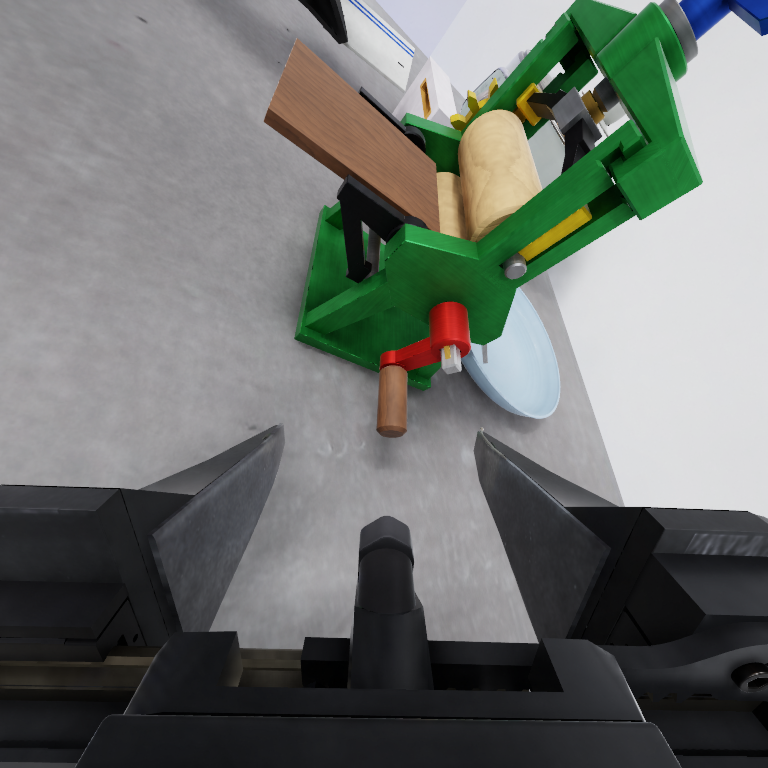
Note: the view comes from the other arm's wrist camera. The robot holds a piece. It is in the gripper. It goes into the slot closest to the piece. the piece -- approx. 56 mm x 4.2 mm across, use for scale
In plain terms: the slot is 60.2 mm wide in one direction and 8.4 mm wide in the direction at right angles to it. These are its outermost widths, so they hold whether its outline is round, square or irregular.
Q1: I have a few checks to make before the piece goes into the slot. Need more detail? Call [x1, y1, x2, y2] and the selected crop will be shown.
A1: [300, 0, 490, 190]
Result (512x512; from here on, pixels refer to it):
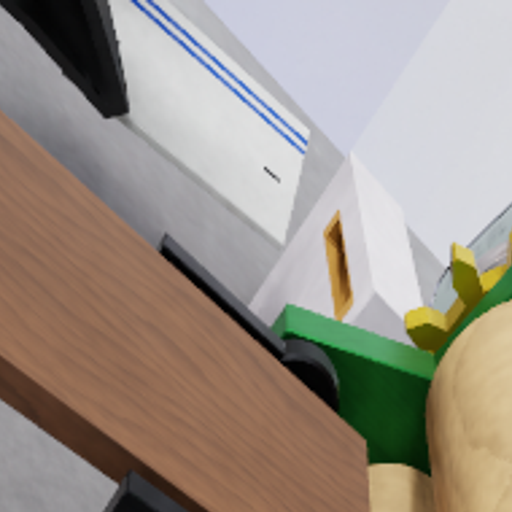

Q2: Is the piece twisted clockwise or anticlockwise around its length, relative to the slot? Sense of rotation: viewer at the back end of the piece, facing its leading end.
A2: Clockwise

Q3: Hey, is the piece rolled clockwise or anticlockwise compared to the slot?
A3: Clockwise

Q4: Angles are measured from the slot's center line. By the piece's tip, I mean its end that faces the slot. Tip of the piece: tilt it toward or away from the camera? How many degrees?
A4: Away, 4°

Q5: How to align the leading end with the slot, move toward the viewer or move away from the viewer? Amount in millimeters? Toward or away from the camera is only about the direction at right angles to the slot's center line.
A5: Hard to tell from this view: probably between 29 mm toward and 16 mm toward. A closer look or another angle would help.

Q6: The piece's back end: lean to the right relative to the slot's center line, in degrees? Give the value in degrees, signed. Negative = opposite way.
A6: -5

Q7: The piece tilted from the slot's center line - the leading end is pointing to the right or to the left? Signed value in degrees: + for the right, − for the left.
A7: 5
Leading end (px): [295, 191]
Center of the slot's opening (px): [337, 265]
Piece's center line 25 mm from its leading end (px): [244, 147]
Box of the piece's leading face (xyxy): [279, 131, 310, 251]
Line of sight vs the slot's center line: 70°
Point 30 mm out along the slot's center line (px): [283, 210]
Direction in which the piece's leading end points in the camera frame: [0.85, 0.24, 0.47]
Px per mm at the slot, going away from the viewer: 0.9
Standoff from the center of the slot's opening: 23 mm
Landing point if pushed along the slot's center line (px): [335, 233]
